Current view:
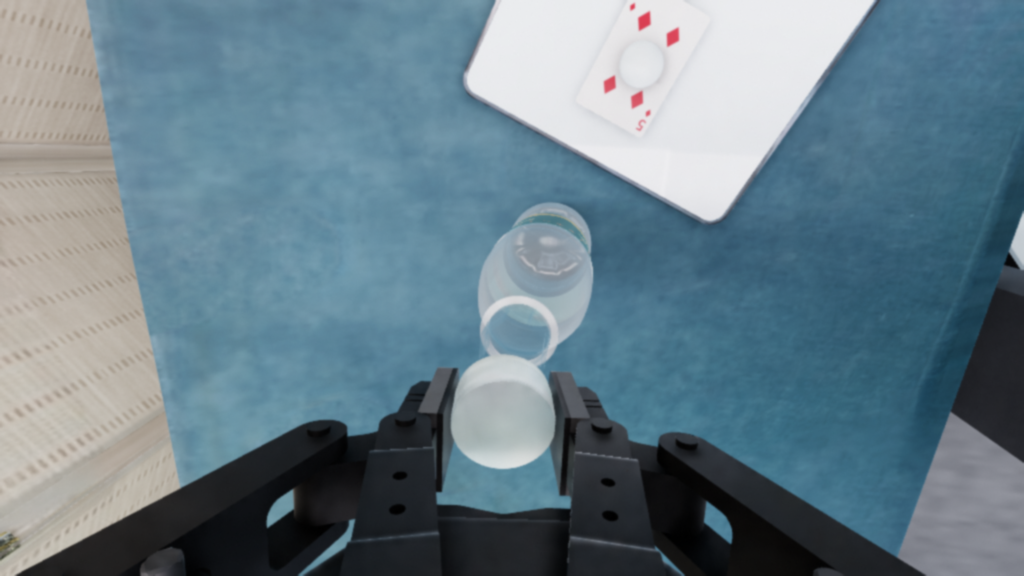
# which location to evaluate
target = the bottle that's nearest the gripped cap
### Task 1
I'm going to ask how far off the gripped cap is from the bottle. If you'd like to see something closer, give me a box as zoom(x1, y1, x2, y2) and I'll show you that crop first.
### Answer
zoom(390, 250, 610, 470)
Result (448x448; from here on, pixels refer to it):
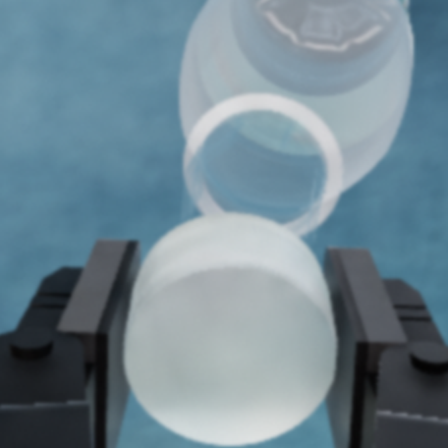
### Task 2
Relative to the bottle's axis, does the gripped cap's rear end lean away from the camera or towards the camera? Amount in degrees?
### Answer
0°
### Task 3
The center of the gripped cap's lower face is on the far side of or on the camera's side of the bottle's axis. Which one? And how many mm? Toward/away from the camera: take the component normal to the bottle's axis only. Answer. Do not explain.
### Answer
7.6 mm to the far side
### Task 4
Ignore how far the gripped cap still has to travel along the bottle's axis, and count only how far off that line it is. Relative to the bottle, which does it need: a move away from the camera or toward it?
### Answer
toward
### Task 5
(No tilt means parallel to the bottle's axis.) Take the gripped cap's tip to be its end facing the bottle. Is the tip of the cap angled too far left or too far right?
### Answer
Too far left
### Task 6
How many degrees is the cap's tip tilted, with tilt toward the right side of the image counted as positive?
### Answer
-10°
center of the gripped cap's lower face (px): [230, 296]
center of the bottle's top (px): [249, 206]
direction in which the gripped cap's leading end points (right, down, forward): [-0.01, -0.33, 0.94]
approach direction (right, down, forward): [0.15, -0.27, 0.95]
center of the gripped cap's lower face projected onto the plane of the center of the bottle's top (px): [247, 247]
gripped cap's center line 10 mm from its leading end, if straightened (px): [219, 330]
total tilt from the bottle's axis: 10°
